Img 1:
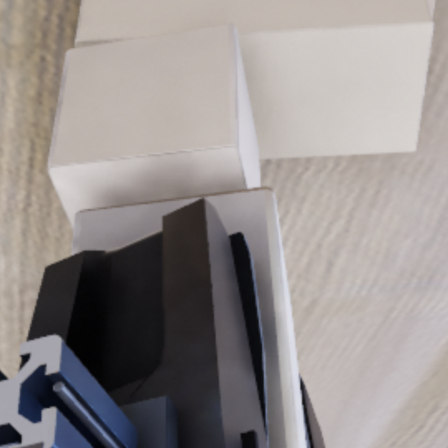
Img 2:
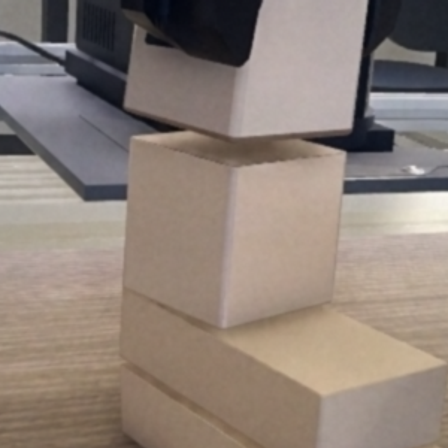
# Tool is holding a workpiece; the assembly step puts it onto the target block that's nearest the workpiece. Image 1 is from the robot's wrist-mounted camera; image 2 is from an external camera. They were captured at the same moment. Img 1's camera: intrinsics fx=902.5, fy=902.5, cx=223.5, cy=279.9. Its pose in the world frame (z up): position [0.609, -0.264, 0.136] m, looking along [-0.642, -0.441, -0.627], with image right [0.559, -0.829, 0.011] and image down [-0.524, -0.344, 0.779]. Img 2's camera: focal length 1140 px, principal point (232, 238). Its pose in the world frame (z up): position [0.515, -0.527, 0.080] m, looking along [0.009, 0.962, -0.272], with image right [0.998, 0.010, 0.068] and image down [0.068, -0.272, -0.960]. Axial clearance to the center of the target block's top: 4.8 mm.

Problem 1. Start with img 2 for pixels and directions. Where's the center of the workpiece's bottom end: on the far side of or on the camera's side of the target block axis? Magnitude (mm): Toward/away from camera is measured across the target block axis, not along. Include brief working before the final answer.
Img 2: leading end at (236, 123), target block at (240, 144)
Img 1: leading end at (188, 263), target block at (162, 224)
Let g be the gap along the axis, d the offset away from img 2's camera, and s the offset to the right in img 2
s ≈ -0.8 mm
In img 2 it looks 3.7 mm out along the axis: 0.98 g + 0.19 d = 3.7
In img 1 it looks 4.3 mm across the axis (right is positive): -0.87 d + 0.5 s = 4.3
Solving: g = 4.8 mm, d = -5.4 mm
Final answer: Camera's side, 5.4 mm
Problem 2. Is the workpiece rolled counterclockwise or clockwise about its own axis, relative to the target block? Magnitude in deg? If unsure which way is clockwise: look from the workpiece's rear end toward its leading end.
Clockwise, 1°
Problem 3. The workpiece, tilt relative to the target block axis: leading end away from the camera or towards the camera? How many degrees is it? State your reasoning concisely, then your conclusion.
Leading end at (236, 123)
10 mm back along its center line: (242, 68)
If it were straight, that would be at (240, 68)
The difference has a component of 0.0 px towards the camera
At about 0.71 px/mm, that's 0.0 / 0.71 = 0.0 mm
Its rear end leans asin(0.0 / 10) = 0° that way
Final answer: 0°
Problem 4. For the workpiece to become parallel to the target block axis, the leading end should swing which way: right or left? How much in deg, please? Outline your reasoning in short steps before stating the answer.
Leading end at (236, 123)
10 mm back along its center line: (242, 68)
If it were straight, that would be at (240, 68)
The difference has a component of 1.7 px right
At about 5.57 px/mm, that's 1.7 / 5.57 = 0.3 mm
Its rear end leans asin(0.3 / 10) = 2° that way, so its leading end points left
Final answer: Right, 2°
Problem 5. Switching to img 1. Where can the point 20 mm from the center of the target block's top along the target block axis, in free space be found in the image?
(158, 327)
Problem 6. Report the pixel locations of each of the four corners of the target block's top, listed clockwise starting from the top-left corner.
(44, 166), (239, 141), (265, 275), (99, 293)
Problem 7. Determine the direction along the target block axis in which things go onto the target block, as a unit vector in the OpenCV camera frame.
[-0.01, -0.78, 0.63]
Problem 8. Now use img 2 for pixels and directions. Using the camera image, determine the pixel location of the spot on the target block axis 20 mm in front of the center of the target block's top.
(247, 36)
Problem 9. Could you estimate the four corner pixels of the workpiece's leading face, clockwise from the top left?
(120, 110), (243, 104), (354, 136), (230, 146)
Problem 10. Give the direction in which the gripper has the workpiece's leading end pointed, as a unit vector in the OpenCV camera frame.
[-0.10, 0.96, 0.28]
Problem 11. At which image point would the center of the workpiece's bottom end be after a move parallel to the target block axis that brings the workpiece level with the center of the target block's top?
(235, 149)
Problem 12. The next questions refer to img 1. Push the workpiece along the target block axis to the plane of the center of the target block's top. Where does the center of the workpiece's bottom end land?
(188, 240)
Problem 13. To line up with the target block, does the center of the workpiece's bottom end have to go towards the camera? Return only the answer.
Yes
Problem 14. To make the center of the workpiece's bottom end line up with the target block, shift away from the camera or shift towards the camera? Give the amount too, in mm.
Towards, 3.5 mm
